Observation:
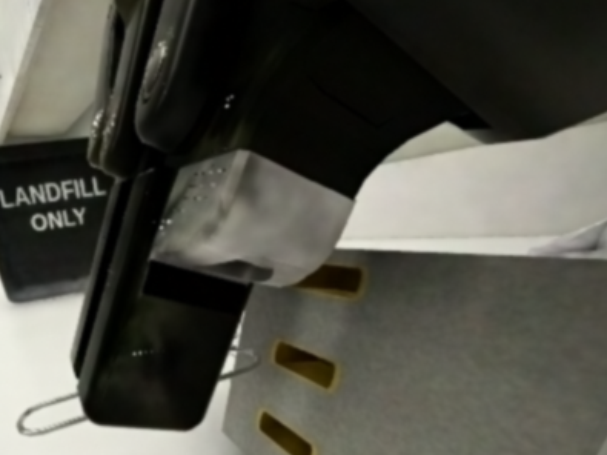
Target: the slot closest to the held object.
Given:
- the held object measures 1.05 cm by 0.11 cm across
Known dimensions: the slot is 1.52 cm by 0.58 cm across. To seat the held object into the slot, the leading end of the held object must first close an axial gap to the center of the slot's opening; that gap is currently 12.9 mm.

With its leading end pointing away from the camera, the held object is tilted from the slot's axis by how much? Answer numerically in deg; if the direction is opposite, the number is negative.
-7
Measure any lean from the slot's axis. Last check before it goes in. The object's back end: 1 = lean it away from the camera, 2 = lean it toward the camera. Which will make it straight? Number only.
2
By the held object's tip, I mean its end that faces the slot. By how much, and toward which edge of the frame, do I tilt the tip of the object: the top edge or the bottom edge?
14° toward the bottom edge
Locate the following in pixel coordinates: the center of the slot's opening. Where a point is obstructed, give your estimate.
(301, 362)
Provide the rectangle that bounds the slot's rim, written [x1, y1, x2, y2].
[273, 339, 337, 390]
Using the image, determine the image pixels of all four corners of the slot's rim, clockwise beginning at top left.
(278, 339), (337, 364), (329, 390), (273, 361)
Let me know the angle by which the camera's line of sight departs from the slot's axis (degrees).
41°
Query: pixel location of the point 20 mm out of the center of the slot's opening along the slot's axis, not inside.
(227, 366)
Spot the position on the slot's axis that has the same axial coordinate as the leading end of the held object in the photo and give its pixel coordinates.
(255, 365)
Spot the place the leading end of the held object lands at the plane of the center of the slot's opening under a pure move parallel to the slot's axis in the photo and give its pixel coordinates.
(302, 350)
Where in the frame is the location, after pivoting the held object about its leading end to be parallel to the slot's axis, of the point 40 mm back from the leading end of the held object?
(63, 358)
